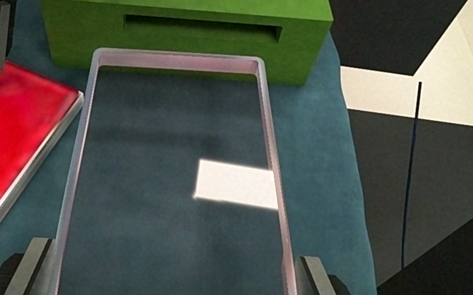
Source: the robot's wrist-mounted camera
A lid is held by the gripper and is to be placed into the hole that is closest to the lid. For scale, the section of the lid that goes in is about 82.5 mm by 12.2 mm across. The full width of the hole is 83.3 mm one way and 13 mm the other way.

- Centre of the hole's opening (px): (202, 28)
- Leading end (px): (178, 58)
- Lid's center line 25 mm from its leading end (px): (177, 99)
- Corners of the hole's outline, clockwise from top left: (123, 13), (283, 26), (277, 43), (123, 31)
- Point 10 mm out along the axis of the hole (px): (202, 42)
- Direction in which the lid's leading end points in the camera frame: [0.02, -0.74, 0.67]
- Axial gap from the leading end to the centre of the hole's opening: 22 mm
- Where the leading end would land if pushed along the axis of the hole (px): (180, 27)
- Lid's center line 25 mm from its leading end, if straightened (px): (176, 99)
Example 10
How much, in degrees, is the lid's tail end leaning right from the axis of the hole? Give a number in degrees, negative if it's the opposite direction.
1
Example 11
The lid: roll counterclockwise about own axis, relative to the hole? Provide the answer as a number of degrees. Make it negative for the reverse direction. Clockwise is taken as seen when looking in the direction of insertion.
0
